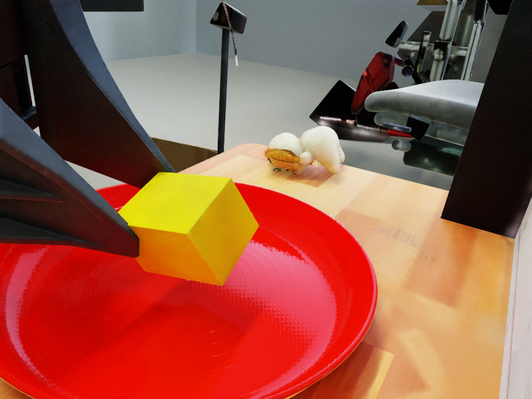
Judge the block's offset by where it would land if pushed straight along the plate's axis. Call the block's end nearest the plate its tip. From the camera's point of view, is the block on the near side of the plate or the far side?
The near side.
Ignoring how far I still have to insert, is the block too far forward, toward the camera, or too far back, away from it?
It's too far forward.
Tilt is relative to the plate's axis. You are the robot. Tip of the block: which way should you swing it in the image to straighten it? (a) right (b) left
b
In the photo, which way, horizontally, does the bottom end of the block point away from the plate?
Right
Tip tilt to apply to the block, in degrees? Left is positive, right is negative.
+14°
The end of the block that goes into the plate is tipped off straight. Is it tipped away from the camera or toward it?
away
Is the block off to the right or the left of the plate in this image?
The right
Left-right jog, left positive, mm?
7.7 mm
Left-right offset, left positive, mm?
-7.7 mm
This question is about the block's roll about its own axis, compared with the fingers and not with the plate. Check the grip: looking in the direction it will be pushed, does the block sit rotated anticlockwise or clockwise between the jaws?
It sits rotated clockwise between the jaws.
